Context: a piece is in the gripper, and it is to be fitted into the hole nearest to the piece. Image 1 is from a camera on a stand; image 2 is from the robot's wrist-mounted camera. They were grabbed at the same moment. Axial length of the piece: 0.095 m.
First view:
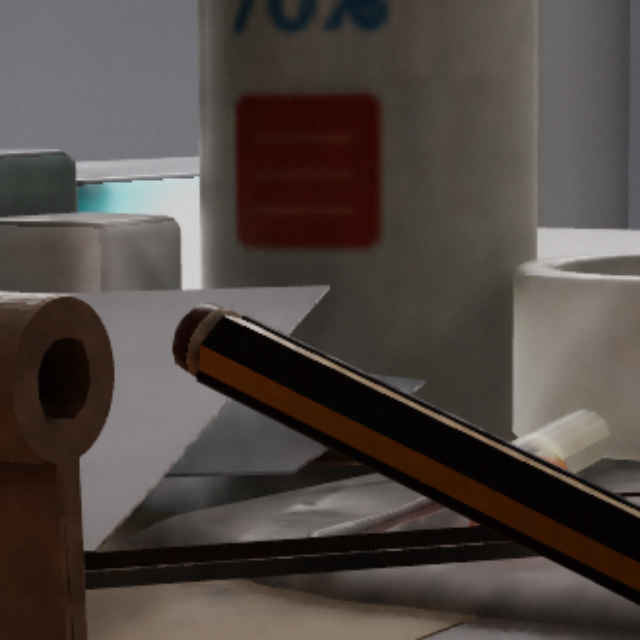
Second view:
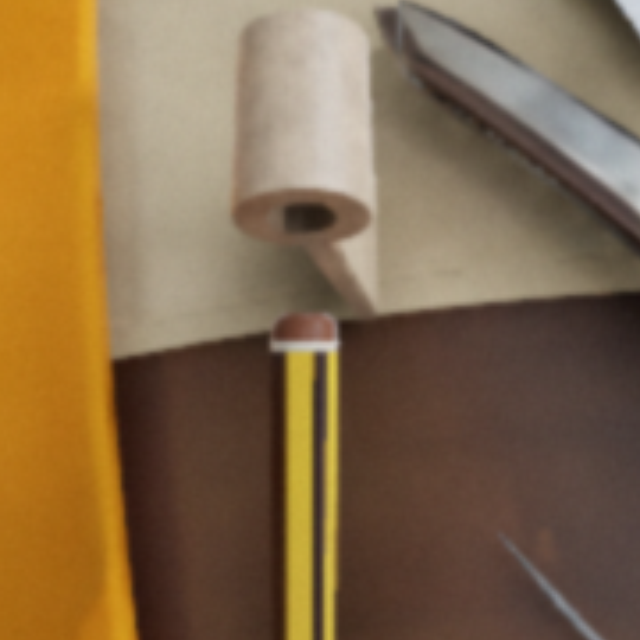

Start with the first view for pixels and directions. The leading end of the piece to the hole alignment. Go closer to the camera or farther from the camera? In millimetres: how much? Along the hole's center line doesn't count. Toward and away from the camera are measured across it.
0.6 mm closer
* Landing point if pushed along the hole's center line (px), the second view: (304, 199)
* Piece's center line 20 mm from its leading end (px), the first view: (361, 417)
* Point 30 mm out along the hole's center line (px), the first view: (341, 397)
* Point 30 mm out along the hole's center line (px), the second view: (302, 481)
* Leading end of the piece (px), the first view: (188, 331)
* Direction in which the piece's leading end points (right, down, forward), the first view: [-0.70, -0.40, 0.60]
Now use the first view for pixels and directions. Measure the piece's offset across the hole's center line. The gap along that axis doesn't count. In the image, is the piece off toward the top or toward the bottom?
Top
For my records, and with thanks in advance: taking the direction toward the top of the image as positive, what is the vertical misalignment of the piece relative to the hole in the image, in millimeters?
+5.0 mm
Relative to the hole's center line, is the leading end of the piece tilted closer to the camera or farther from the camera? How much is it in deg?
2 deg farther
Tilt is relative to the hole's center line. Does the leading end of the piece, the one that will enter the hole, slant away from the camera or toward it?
away
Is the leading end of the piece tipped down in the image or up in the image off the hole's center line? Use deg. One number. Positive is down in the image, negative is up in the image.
-19
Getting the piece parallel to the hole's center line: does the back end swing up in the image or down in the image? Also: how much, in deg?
19 deg up
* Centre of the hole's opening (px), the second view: (302, 218)
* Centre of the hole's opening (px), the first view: (64, 380)
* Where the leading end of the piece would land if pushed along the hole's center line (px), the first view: (71, 326)
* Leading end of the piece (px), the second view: (304, 312)
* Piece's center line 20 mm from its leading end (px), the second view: (303, 502)
